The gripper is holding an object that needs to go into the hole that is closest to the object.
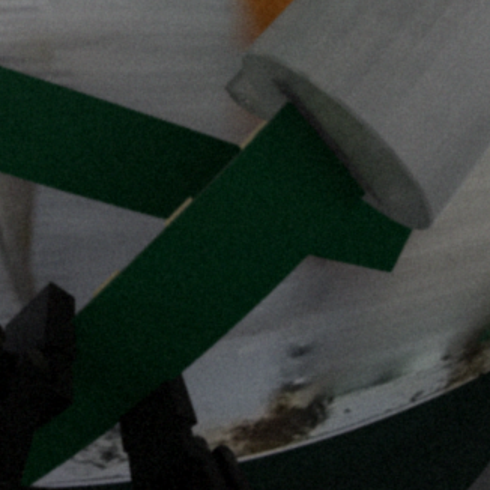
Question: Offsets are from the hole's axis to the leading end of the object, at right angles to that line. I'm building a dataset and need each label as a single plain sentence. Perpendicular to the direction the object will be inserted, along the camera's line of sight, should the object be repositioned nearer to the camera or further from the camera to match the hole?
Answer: It should be repositioned nearer to the camera.
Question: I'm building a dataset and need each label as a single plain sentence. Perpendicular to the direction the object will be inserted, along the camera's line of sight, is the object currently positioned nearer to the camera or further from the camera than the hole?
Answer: It is positioned further from the camera.
